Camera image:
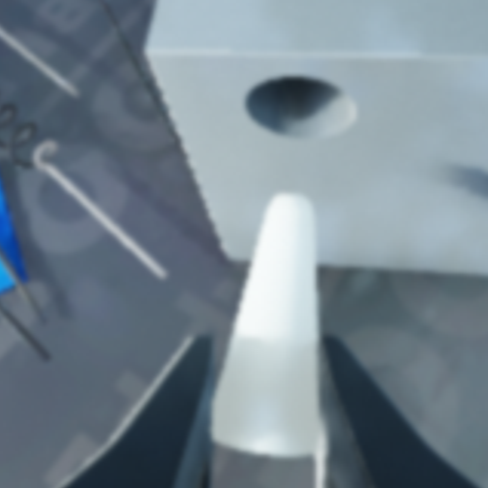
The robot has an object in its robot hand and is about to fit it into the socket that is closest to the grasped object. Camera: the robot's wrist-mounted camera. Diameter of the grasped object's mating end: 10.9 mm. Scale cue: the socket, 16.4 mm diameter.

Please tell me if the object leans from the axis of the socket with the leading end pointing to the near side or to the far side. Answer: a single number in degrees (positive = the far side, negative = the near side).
-22
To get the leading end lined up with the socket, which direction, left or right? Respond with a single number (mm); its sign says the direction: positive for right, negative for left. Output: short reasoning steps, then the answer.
Leading end at (293, 194), socket at (300, 109)
Gap along the axis ≈ 12.7 mm
Pushed straight in, it lands at (301, 118)
Its miss has a component of 1.7 px right
Scale that way ≈ 6.75 px/mm
Offset = 1.7 / 6.75 = 0.3 mm
Answer: -0.3
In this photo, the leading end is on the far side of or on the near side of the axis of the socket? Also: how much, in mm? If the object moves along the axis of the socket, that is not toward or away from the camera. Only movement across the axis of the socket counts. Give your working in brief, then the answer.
Leading end at (293, 194), socket at (300, 109)
Gap along the axis ≈ 12.7 mm
Pushed straight in, it lands at (301, 118)
Its miss has a component of 9.3 px to the far side
Scale that way ≈ 3.67 px/mm
Offset = 9.3 / 3.67 = 2.5 mm
Answer: far side, 2.5 mm
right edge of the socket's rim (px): (356, 115)
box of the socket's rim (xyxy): [245, 76, 356, 138]
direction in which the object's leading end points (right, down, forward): [0.13, -0.98, 0.18]
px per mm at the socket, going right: 6.8
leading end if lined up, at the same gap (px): (292, 185)
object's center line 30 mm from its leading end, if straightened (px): (269, 413)
